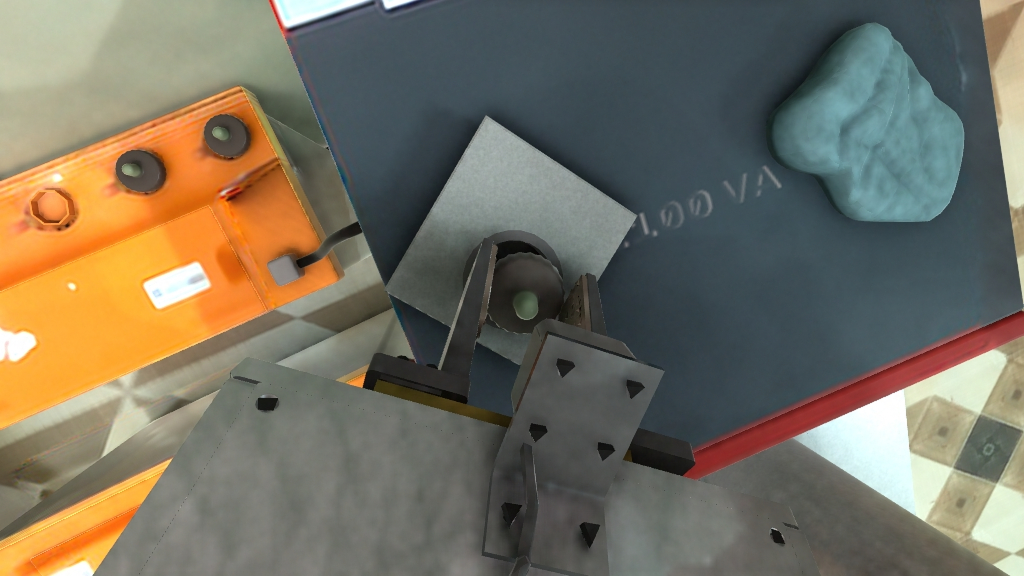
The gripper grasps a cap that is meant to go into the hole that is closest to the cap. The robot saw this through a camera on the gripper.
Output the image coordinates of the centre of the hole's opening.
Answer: [513, 281]

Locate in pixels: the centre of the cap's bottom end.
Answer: [522, 290]

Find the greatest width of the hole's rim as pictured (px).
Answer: 82 px

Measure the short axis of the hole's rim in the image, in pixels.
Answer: 79 px

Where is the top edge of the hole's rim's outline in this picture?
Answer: [513, 240]

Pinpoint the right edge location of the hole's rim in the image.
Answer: [553, 280]

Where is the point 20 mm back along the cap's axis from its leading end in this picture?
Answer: [526, 307]

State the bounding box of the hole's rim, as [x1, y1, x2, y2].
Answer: [472, 240, 553, 320]

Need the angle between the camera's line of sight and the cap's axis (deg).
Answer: 20 degrees

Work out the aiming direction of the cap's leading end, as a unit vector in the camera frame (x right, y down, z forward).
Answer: [-0.05, -0.34, 0.94]

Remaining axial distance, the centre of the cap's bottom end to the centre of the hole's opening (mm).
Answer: Hard to tell from nearly end-on: probably 0 to 21 mm. A side view would help.

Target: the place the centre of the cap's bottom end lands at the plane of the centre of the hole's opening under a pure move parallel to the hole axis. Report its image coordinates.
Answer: [521, 288]

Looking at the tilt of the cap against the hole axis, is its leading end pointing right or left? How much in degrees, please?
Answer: Right, 5 degrees

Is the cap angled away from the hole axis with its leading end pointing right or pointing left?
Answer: Right

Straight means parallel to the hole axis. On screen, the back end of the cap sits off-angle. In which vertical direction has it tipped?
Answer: Down

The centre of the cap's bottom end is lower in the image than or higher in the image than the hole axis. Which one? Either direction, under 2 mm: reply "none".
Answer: Lower

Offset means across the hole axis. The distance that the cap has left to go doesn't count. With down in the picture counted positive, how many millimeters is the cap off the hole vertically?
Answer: 3.6 mm
